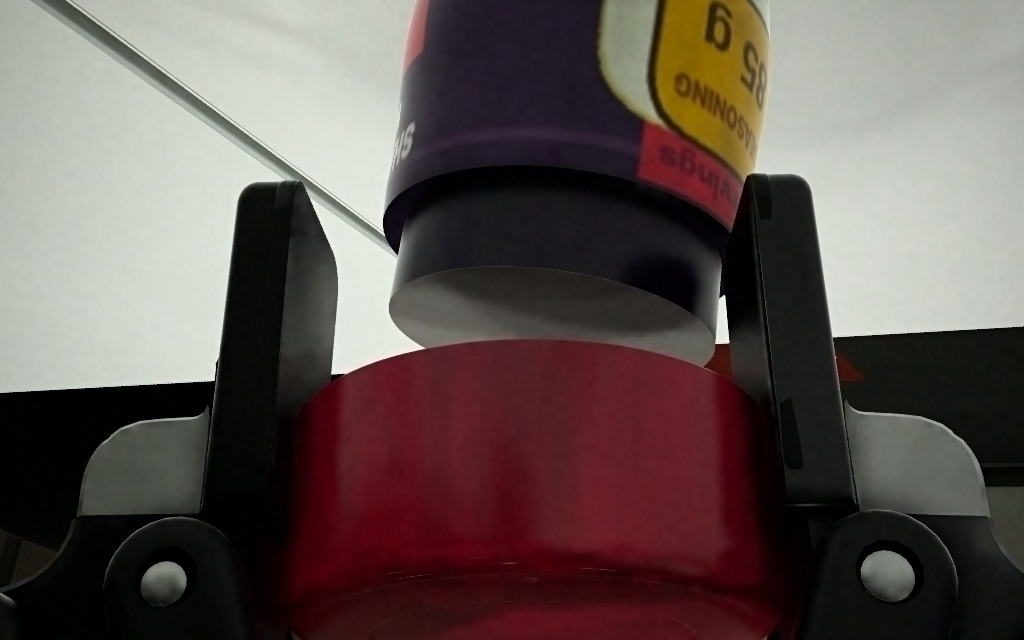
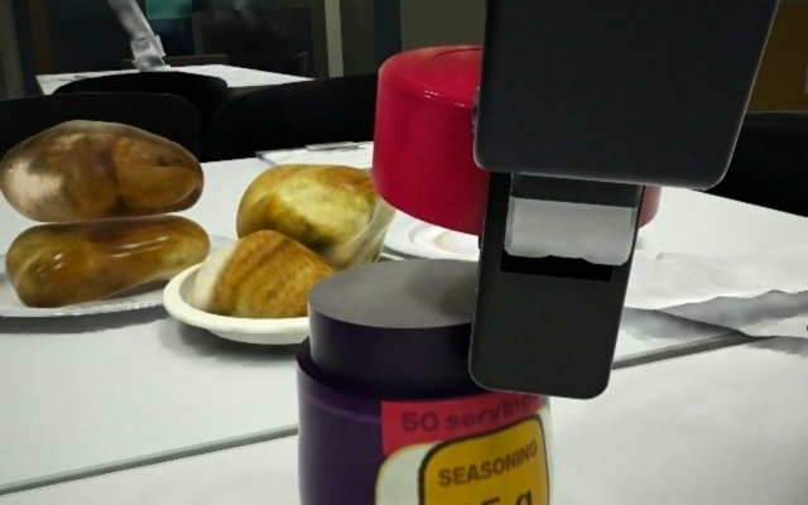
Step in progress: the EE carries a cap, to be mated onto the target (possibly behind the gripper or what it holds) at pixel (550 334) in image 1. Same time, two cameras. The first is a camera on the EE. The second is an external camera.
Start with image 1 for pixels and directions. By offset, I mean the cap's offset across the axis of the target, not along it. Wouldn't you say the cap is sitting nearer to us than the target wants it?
Yes
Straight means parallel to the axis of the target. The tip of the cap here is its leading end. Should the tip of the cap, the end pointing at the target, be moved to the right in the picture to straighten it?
Yes
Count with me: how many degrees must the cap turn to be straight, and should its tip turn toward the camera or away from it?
7 degrees, toward the camera.
